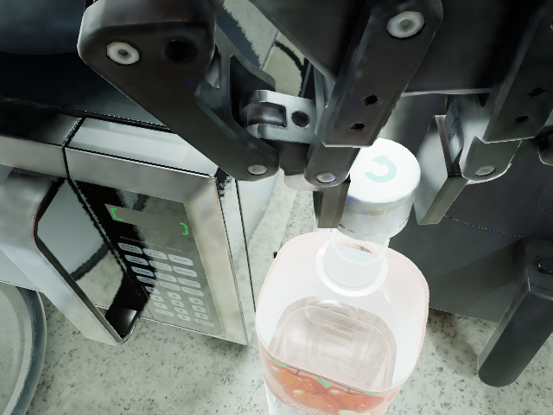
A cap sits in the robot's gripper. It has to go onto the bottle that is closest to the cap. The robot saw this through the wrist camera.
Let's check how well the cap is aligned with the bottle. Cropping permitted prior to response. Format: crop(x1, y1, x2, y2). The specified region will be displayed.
crop(270, 170, 460, 360)
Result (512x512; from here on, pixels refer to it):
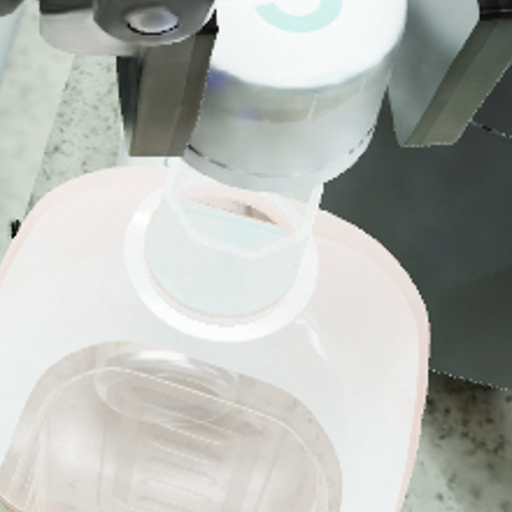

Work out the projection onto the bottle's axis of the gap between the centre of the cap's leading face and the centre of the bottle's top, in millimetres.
25.5 mm

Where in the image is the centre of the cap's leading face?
(262, 100)

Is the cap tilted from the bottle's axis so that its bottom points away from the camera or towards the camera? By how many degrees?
away, 1 deg

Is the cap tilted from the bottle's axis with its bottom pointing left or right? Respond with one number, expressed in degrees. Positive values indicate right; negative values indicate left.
1

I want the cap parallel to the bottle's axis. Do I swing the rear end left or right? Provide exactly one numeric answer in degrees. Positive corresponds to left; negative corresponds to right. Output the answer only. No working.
-1

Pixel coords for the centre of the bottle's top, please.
(243, 188)

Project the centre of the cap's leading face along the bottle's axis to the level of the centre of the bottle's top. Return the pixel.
(239, 196)

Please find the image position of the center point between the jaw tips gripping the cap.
(279, 84)

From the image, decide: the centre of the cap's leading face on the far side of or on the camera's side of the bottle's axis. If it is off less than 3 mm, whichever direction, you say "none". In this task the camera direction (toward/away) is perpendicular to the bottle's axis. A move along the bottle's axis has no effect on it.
none

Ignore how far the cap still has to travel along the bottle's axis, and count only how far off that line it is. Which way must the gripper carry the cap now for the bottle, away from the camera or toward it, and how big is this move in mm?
Away from the camera, 1.6 mm.

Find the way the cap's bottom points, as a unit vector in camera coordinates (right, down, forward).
[0.04, 0.58, 0.82]
